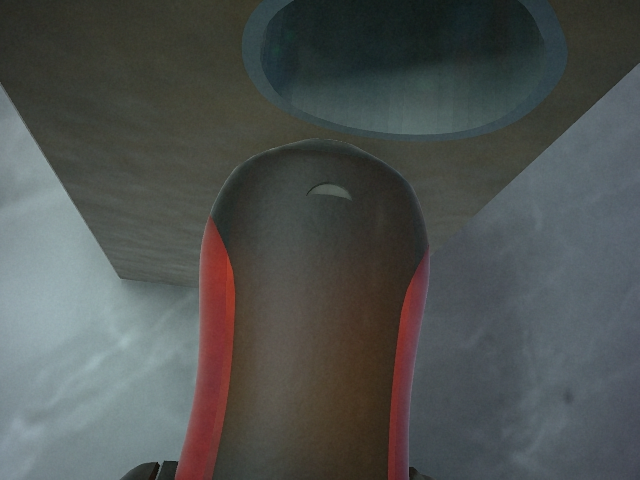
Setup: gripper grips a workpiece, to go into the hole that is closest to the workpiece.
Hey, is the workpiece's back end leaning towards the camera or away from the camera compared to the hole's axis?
Away
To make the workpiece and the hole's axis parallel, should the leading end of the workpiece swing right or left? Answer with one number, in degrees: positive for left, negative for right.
1
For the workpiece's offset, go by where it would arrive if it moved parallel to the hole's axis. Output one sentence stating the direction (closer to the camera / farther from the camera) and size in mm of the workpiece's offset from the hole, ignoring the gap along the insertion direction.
The workpiece is 8.6 mm farther from the camera.
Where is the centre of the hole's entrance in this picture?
(400, 69)
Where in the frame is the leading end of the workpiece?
(326, 154)
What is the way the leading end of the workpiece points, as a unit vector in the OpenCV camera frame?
[0.10, -0.97, 0.21]
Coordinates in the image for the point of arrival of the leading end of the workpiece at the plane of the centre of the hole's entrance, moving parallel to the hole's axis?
(330, 115)
